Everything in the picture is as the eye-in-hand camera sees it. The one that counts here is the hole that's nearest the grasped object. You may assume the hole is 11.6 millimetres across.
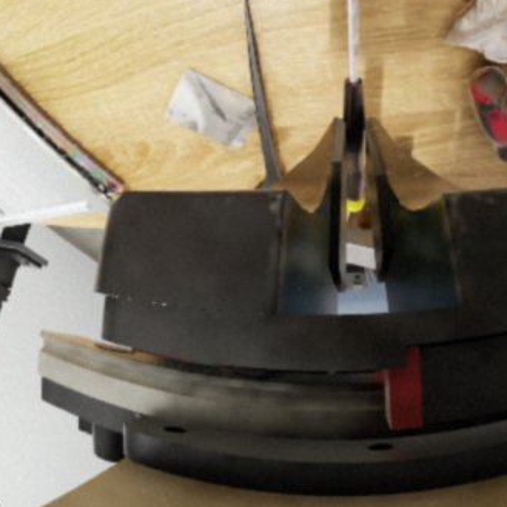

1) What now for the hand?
Move the grasped object 6.2 mm right and 5.9 mm towards the camera. Then push it straight in.
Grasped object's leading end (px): (354, 204)
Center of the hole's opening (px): (366, 219)
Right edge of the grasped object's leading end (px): (363, 204)
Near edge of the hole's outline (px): (366, 229)
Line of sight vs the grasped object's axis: 30°
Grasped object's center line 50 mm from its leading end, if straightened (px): (352, 146)
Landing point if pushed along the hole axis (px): (354, 210)
